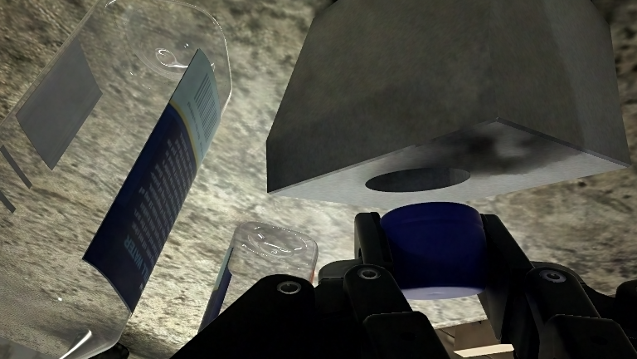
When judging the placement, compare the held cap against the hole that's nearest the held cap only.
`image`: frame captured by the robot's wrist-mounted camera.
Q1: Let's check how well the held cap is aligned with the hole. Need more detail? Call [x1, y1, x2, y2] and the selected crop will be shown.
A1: [310, 120, 530, 340]
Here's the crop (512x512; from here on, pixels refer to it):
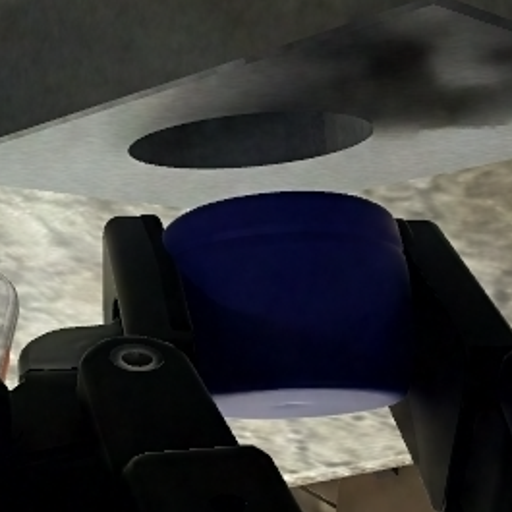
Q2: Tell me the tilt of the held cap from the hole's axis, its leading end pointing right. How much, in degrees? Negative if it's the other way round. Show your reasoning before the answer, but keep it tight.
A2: Leading end at [275, 223]
20 mm back along its center line: [290, 378]
If it were straight, that would be at [290, 380]
The difference has a component of 0.0 px right
At about 8.19 px/mm, that's 0.0 / 8.19 = 0.0 mm
Its rear end leans asin(0.0 / 20) = 0° that way
=> 0
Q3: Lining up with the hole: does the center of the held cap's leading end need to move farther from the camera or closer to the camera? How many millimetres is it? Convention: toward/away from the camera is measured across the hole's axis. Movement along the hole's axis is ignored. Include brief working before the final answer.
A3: Leading end at [275, 223], hole at [248, 142]
Gap along the axis ≈ 11.1 mm
Pushed straight in, it lands at [266, 140]
Its miss has a component of 1.2 px closer to the camera
Scale that way ≈ 1.67 px/mm
Offset = 1.2 / 1.67 = 0.7 mm
=> Farther, 0.7 mm
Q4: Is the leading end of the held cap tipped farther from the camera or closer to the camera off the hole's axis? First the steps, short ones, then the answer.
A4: If it were straight, the held cap would be seen about 81° from end-on
It's seen about 74° from end-on
Its rear end leans 81 - 74 = 7° closer to the camera, so its leading end points farther from the camera
=> Farther
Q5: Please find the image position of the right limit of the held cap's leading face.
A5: [393, 213]
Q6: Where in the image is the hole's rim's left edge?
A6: [128, 154]
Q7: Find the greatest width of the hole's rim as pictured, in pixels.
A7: 247 px
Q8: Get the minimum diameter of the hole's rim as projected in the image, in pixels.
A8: 53 px
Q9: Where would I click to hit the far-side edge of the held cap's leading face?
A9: [277, 252]
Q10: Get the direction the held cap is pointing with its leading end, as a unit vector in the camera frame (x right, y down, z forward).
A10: [-0.02, -0.93, 0.35]
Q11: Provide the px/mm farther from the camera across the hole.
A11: 1.7
